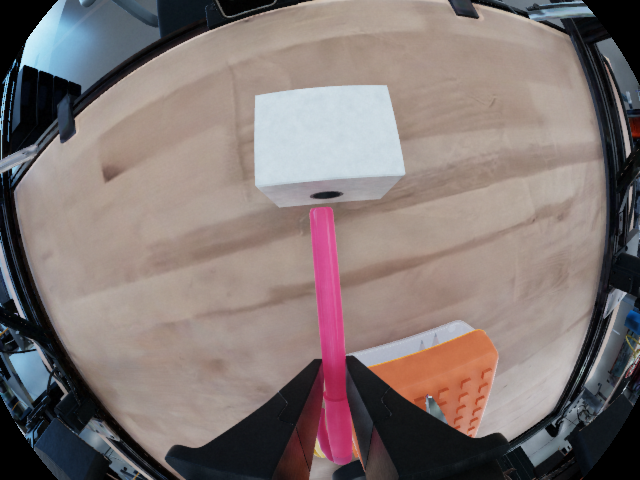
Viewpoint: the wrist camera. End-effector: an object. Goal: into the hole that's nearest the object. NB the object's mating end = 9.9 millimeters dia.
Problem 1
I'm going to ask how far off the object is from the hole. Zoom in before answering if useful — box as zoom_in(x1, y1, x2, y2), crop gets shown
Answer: zoom_in(260, 170, 390, 300)
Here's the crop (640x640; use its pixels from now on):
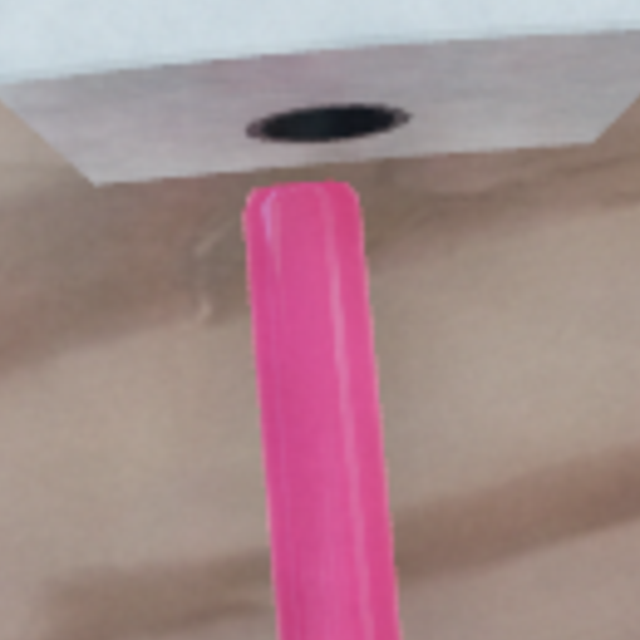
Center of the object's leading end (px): (299, 188)
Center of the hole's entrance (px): (327, 125)
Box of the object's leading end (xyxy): [241, 180, 357, 196]
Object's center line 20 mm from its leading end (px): (321, 432)
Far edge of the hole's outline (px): (328, 139)
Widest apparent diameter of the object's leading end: 117 px
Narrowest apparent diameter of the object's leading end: 13 px
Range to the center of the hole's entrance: 10.6 cm
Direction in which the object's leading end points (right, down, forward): [-0.09, -1.00, -0.02]
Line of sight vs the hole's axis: 77°
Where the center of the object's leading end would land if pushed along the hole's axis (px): (293, 111)
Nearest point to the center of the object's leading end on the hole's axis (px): (334, 197)

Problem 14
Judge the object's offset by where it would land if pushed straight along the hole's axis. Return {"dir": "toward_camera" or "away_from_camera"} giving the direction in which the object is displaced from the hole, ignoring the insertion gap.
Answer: {"dir": "toward_camera"}

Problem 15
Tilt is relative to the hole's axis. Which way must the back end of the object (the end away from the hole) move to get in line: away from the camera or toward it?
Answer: Toward it

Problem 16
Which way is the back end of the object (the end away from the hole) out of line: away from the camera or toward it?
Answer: Away from the camera

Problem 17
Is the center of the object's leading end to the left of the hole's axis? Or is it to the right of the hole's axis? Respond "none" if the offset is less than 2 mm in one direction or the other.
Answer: Left

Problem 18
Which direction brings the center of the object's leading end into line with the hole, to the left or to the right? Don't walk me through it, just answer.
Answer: Right
